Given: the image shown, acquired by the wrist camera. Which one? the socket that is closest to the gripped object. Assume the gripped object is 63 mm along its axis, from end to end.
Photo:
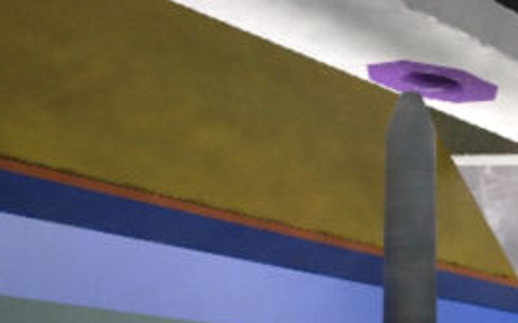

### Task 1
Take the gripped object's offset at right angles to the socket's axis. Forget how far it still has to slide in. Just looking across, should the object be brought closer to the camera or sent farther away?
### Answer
farther away

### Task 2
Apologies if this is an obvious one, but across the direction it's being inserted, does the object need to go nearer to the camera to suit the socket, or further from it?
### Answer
further

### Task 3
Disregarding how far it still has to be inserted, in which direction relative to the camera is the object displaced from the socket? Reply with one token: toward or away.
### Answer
toward

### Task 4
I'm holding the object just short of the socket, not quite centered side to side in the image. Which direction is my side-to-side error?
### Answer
Leftward.

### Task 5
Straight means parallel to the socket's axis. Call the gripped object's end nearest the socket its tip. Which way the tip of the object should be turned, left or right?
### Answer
It should be turned to the right.

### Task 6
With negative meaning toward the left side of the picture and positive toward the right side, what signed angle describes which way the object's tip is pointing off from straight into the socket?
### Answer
-10°
